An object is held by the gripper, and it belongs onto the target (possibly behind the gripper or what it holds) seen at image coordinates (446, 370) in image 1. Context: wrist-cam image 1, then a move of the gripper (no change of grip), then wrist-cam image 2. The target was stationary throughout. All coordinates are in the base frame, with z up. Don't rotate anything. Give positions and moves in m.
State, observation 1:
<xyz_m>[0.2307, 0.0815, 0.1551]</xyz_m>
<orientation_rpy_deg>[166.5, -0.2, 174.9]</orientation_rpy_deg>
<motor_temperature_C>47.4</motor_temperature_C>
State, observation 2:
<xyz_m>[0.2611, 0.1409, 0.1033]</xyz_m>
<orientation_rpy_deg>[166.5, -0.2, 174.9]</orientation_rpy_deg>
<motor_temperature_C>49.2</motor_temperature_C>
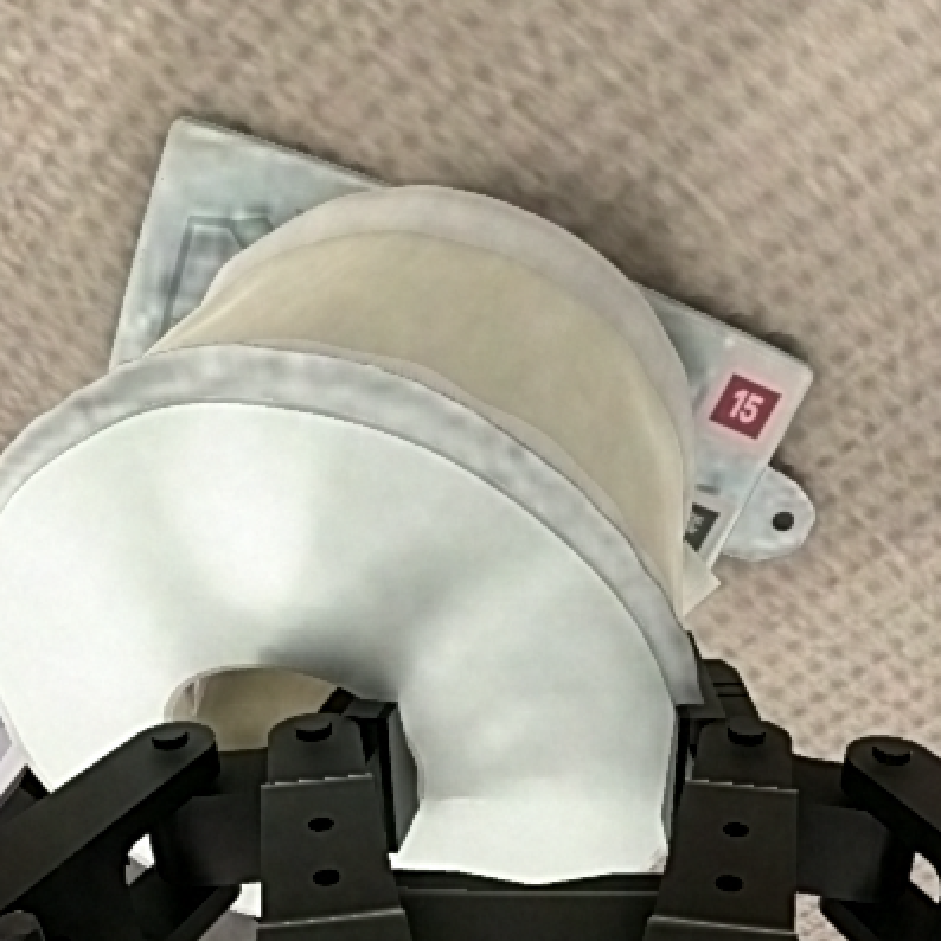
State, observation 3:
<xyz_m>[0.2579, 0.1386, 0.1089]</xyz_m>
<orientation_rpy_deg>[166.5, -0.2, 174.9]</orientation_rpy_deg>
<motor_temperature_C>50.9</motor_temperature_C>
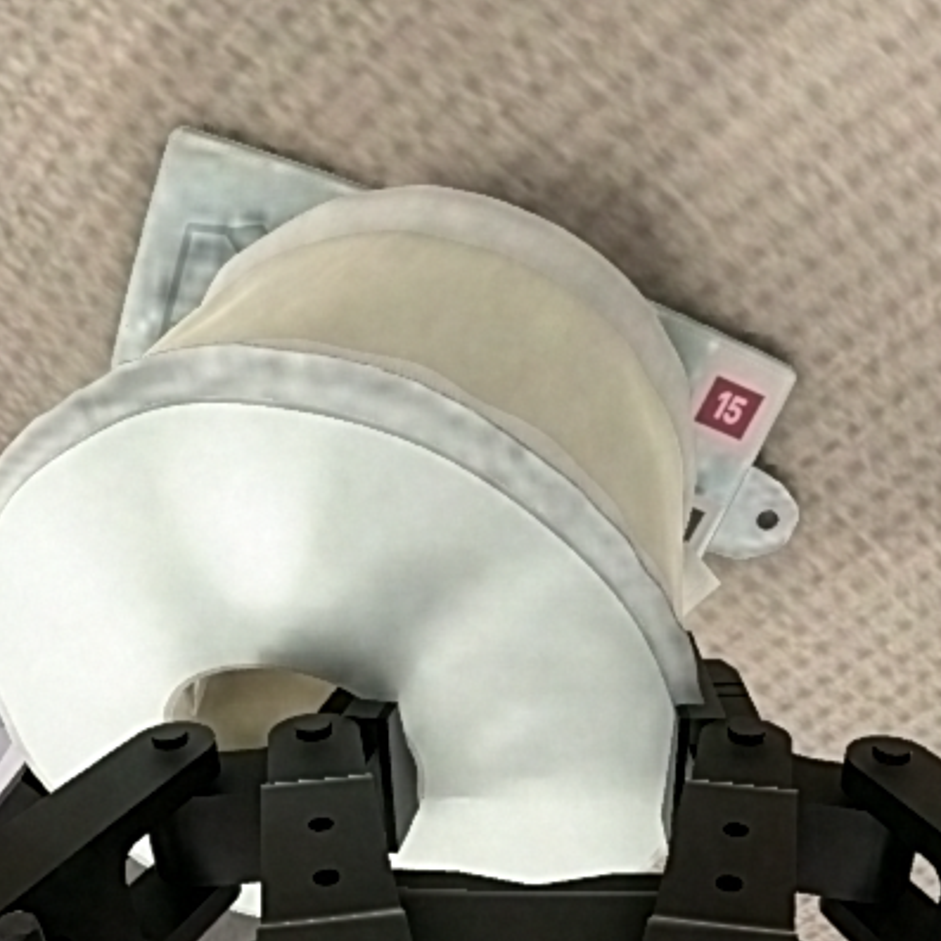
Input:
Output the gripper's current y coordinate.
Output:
0.1386
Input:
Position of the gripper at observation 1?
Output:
[0.2307, 0.0815, 0.1551]
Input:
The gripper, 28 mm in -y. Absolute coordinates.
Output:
[0.2579, 0.1106, 0.1089]
